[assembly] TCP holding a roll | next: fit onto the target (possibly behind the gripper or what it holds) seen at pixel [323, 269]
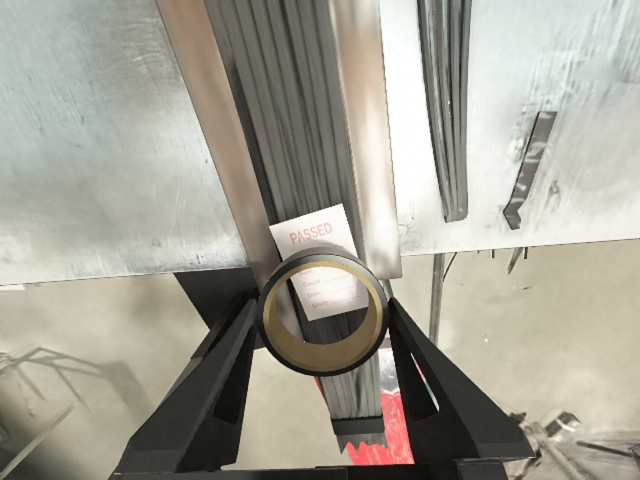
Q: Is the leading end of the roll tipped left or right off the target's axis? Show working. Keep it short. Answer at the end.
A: Leading end at (322, 302)
20 mm back along its center line: (323, 316)
If it were straight, that would be at (321, 322)
The difference has a component of 1.3 px right
At about 1.56 px/mm, that's 1.3 / 1.56 = 0.8 mm
Its back end leans asin(0.8 / 20) = 2° that way, so its leading end points left
Final answer: left

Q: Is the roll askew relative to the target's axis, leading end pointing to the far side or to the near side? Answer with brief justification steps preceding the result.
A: If it were straight, the roll would be seen about 37° from end-on
It's seen about 26° from end-on
Its back end leans 37 - 26 = 11° to the near side, so its leading end points to the far side
Final answer: far side

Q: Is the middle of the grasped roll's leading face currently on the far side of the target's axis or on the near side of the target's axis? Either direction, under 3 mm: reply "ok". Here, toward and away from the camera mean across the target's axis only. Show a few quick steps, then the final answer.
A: Leading end at (322, 302), target at (323, 269)
Gap along the axis ≈ 18.7 mm
Pushed straight on, it lands at (322, 288)
Its miss has a component of 19.4 px to the far side
Scale that way ≈ 1.09 px/mm
Offset = 19.4 / 1.09 = 17.8 mm
Final answer: far side

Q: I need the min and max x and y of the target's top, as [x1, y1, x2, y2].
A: [268, 203, 372, 321]

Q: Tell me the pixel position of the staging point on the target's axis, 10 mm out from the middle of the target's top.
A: (323, 275)

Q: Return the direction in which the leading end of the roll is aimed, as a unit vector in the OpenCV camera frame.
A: [-0.01, -0.17, 0.99]
